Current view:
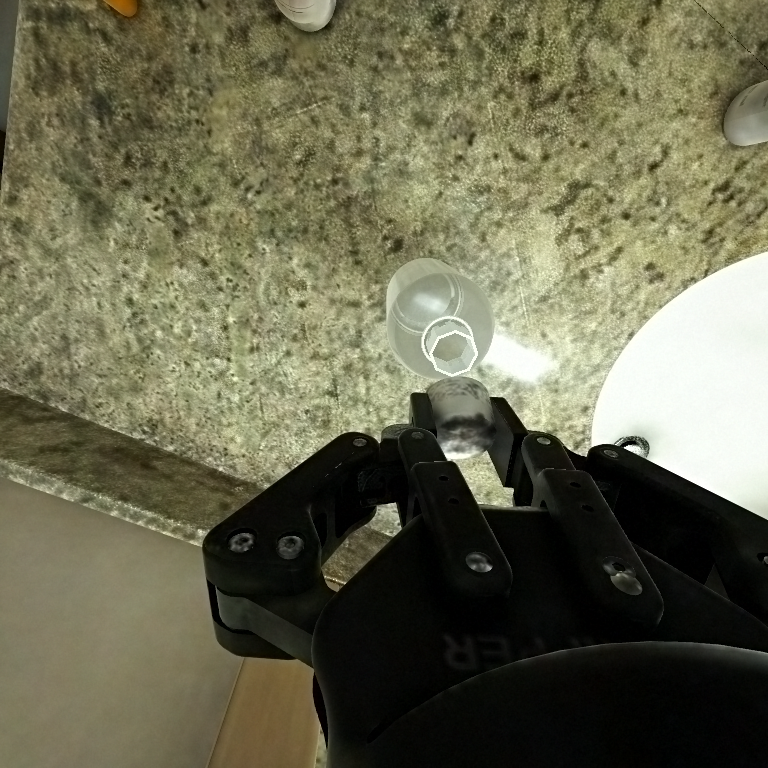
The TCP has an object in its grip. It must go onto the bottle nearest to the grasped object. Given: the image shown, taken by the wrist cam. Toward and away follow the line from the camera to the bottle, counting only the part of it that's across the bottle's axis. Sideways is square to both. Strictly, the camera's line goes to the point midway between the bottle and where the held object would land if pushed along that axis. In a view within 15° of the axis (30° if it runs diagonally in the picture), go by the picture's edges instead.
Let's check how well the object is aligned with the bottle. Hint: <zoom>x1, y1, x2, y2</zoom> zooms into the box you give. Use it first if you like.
<zoom>350, 300, 550, 500</zoom>
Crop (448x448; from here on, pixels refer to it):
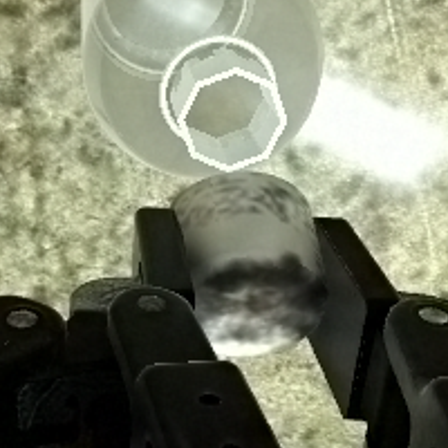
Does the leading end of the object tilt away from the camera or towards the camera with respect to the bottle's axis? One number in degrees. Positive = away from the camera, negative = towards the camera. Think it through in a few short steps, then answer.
If it were straight, the object would be seen about 26° from end-on
It's seen about 46° from end-on
Its rear end leans 46 - 26 = 20° away from the camera, so its leading end points towards the camera
Answer: -20
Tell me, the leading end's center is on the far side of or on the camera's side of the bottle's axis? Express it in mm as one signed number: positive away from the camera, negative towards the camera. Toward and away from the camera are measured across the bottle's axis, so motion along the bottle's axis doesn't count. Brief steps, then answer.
Leading end at (237, 225), bottle at (232, 121)
Gap along the axis ≈ 22.1 mm
Pushed straight on, it lands at (220, 184)
Its miss has a component of 52.9 px away from the camera
Scale that way ≈ 4.33 px/mm
Offset = 52.9 / 4.33 = 12.2 mm
Answer: +12.2
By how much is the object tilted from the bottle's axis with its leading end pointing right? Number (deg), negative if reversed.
+11
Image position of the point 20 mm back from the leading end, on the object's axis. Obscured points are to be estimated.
(248, 305)
